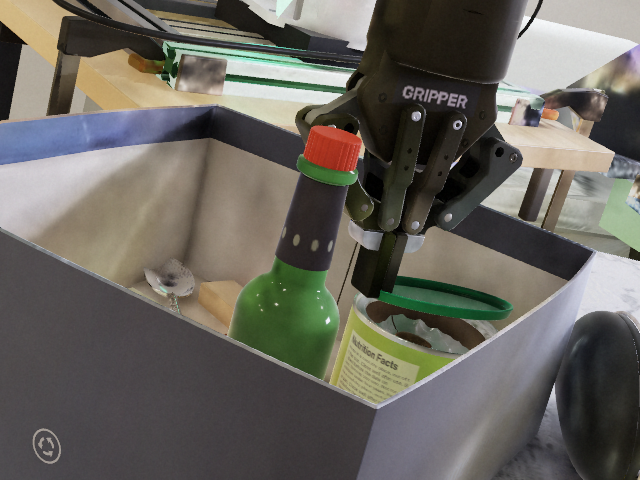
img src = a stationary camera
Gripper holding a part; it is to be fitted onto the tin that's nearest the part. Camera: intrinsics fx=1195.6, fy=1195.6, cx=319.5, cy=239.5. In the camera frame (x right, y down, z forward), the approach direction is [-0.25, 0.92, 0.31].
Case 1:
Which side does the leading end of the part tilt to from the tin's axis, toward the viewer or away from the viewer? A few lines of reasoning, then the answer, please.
Leading end at (433, 302)
10 mm back along its center line: (436, 284)
If it were straight, that would be at (438, 285)
The difference has a component of 1.0 px away from the viewer
At about 0.57 px/mm, that's 1.0 / 0.57 = 1.8 mm
Its tail end leans asin(1.8 / 10) = 10° that way, so its leading end points toward the viewer
=> Toward
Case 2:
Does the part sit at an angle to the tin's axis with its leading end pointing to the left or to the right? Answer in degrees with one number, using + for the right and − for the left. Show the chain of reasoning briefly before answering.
Leading end at (433, 302)
10 mm back along its center line: (436, 284)
If it were straight, that would be at (438, 285)
The difference has a component of 2.1 px to the left
At about 1.82 px/mm, that's 2.1 / 1.82 = 1.2 mm
Its tail end leans asin(1.2 / 10) = 7° that way, so its leading end points to the right
=> 7
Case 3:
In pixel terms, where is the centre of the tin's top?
(428, 319)
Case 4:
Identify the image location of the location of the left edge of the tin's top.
(354, 295)
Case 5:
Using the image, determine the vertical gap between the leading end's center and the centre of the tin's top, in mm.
10.0
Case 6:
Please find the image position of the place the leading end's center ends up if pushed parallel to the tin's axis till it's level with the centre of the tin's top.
(428, 318)
